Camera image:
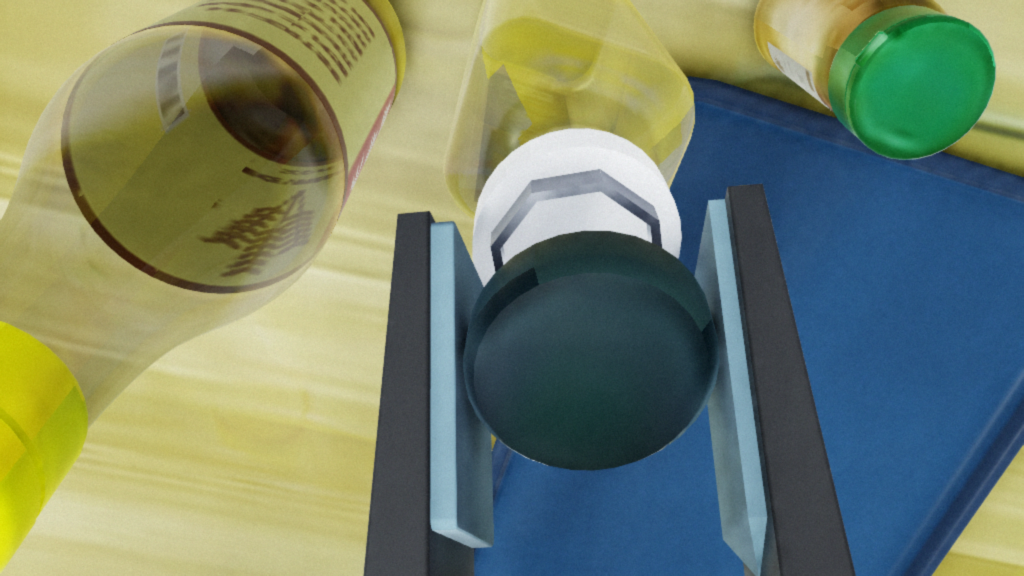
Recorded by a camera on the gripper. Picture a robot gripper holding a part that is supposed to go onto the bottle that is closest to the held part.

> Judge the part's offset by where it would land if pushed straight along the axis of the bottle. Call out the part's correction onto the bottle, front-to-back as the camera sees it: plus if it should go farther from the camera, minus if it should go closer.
-2 mm
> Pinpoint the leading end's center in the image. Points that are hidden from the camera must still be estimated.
(588, 340)
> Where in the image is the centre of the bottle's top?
(579, 265)
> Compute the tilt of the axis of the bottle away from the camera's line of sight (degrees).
25.7°
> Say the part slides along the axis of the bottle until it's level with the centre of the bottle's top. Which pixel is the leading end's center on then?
(579, 277)
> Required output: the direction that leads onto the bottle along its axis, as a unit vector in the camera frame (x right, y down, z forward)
[0.01, -0.45, 0.89]
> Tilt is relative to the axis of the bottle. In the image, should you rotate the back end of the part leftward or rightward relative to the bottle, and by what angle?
Rightward, 3.4°
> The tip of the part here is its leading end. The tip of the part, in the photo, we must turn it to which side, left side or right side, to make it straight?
left
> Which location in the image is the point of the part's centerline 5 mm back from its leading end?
(589, 360)
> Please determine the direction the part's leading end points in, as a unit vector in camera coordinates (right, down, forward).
[0.07, -0.45, 0.89]
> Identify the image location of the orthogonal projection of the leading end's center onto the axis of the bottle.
(588, 327)
